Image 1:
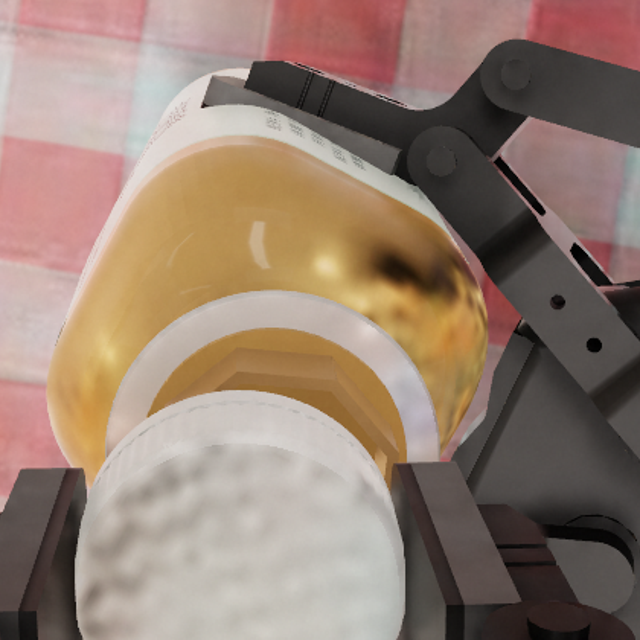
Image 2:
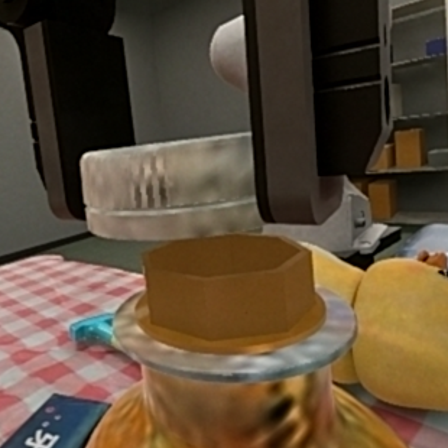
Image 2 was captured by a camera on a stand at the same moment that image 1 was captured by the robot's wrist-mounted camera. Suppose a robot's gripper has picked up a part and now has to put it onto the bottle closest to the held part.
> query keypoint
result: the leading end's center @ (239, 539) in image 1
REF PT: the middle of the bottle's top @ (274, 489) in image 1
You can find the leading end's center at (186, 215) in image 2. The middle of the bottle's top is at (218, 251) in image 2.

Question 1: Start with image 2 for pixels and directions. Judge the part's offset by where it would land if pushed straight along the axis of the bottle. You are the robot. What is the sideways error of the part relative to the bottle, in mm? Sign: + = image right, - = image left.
-5.1 mm

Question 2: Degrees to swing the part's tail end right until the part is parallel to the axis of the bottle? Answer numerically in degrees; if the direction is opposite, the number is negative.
-0.2

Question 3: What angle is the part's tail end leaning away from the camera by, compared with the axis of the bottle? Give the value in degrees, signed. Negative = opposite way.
-0.3
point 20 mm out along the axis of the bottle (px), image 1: (279, 564)
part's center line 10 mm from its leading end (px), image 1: (240, 579)
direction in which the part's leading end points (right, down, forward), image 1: [0.00, -0.19, 0.98]
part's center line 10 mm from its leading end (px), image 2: (180, 160)
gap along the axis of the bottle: 7.2 mm
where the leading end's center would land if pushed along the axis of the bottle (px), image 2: (190, 254)
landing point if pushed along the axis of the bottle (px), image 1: (239, 513)

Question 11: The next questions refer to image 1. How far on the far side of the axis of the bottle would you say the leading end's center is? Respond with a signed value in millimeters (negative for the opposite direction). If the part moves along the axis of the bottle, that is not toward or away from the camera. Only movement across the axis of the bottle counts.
+2.9

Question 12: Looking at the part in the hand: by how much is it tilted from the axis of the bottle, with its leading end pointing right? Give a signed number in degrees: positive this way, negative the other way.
-0.4

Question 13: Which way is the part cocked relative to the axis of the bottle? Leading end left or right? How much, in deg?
left, 0.4°
